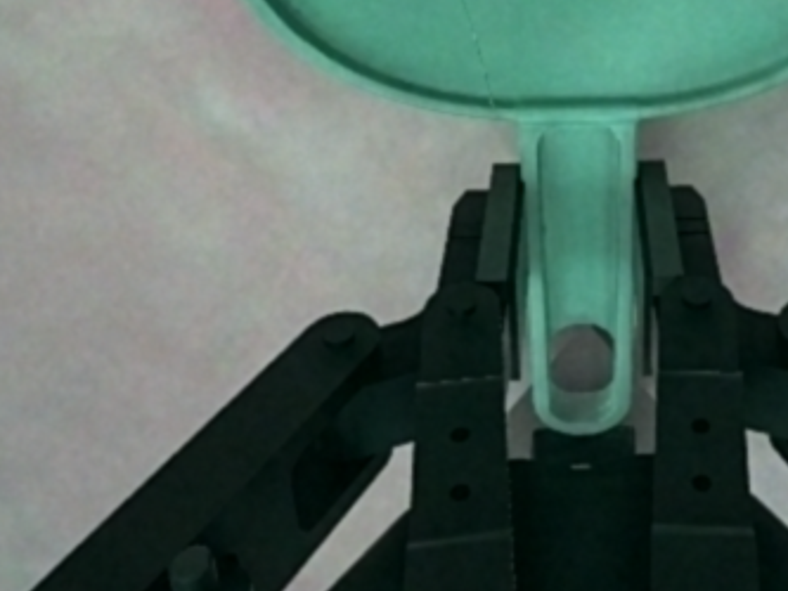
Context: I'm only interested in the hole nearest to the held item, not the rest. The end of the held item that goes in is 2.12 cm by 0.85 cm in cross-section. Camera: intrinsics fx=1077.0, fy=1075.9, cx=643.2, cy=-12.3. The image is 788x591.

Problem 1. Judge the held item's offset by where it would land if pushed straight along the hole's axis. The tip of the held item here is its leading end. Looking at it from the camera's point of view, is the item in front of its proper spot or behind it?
behind

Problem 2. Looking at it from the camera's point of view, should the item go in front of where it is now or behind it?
front
